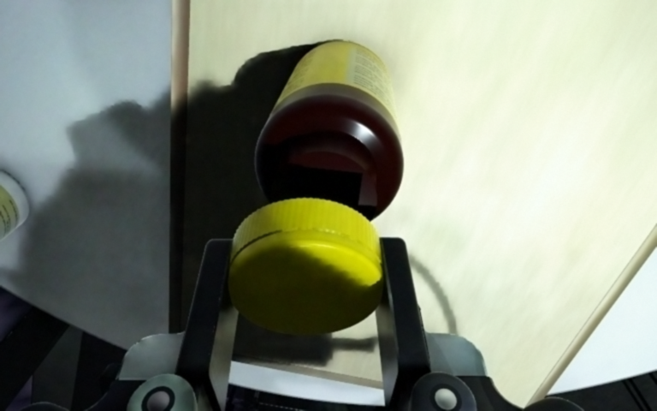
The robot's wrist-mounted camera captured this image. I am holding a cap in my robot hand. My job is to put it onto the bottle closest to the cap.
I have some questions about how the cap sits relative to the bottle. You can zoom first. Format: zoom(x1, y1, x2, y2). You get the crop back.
zoom(200, 110, 440, 350)
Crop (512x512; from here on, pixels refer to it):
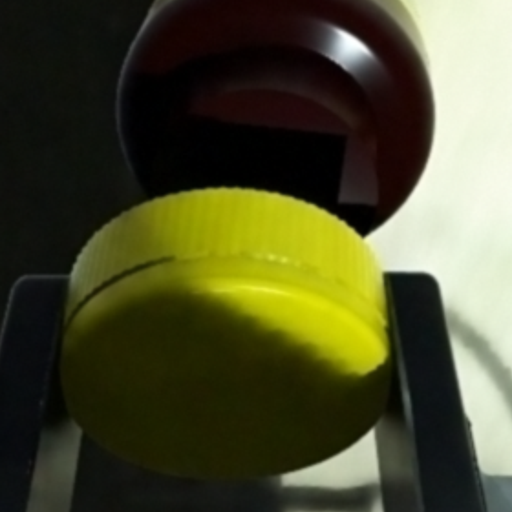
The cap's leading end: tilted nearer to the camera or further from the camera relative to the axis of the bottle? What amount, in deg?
11 degrees nearer
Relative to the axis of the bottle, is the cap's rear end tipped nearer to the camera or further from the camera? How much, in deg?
11 degrees further
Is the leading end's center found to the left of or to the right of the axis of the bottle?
Left
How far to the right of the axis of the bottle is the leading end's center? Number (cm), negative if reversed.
-0.21
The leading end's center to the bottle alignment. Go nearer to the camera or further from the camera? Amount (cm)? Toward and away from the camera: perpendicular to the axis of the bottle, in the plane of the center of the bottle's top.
0.62 cm nearer
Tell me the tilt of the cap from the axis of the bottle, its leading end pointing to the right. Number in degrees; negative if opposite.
-7
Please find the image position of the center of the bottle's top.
[263, 193]
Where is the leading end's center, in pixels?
[228, 301]
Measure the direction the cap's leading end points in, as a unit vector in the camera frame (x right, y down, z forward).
[-0.02, -0.69, 0.73]
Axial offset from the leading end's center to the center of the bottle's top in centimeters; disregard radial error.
1.77 cm
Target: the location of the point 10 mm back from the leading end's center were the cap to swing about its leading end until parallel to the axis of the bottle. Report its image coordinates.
[219, 352]
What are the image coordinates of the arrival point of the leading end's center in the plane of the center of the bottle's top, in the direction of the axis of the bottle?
[242, 227]
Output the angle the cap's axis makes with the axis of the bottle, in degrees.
13
